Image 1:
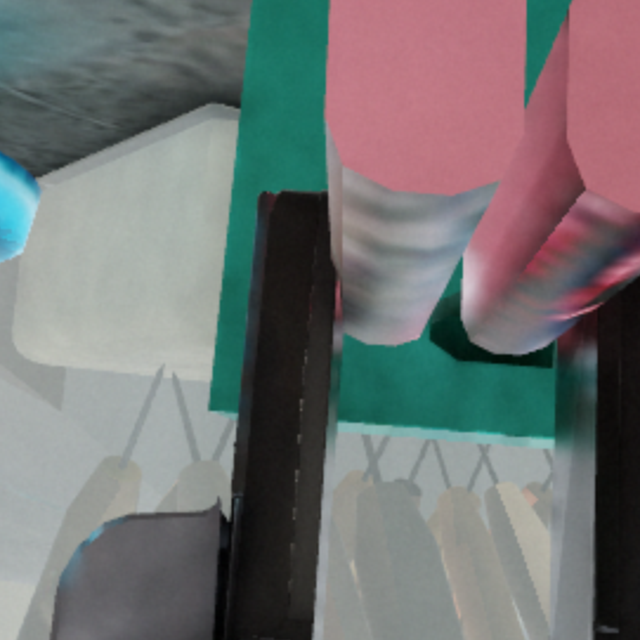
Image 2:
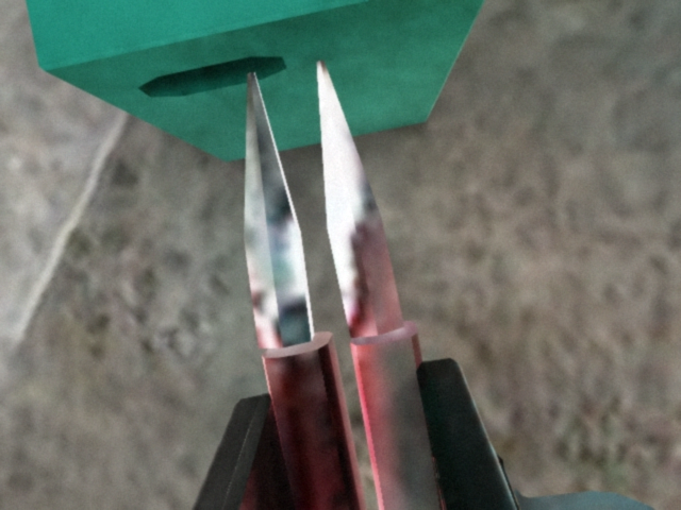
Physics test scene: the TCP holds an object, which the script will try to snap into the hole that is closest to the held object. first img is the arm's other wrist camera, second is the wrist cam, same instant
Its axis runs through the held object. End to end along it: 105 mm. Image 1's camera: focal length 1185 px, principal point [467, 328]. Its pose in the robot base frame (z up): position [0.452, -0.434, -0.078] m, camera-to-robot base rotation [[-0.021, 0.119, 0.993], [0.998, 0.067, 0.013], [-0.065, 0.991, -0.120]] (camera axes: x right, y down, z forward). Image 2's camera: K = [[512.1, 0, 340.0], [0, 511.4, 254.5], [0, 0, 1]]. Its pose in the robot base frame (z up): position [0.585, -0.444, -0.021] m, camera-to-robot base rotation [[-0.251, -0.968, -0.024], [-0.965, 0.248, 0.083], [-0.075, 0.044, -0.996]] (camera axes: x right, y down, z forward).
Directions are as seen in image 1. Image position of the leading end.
[431, 323]
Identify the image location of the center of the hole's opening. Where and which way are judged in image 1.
[510, 328]
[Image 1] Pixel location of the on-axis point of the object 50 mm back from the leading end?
[466, 255]
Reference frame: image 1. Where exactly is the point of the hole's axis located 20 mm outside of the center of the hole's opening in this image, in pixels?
[530, 309]
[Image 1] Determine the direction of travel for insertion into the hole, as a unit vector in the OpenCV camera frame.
[-0.09, 0.11, 0.99]
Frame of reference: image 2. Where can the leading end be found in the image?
[285, 66]
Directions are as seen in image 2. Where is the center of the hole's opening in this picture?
[213, 77]
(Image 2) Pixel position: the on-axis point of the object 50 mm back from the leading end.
[344, 392]
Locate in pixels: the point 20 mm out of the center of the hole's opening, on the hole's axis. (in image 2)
[238, 208]
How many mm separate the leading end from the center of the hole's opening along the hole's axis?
0.7 mm
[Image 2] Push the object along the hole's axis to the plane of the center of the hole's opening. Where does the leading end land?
[284, 61]
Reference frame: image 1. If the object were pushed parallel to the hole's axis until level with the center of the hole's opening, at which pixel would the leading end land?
[430, 324]
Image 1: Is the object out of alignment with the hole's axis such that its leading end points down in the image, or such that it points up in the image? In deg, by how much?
down, 1°
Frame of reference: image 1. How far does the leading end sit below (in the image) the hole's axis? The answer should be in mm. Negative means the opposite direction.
-0.5
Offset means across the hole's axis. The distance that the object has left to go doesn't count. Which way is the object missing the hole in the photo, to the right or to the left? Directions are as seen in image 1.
It's missing it to the left.
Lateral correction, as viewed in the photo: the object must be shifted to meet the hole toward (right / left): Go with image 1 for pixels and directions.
Right
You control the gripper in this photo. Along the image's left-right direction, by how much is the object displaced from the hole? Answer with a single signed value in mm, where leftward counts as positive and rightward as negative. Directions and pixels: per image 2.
-10.8 mm
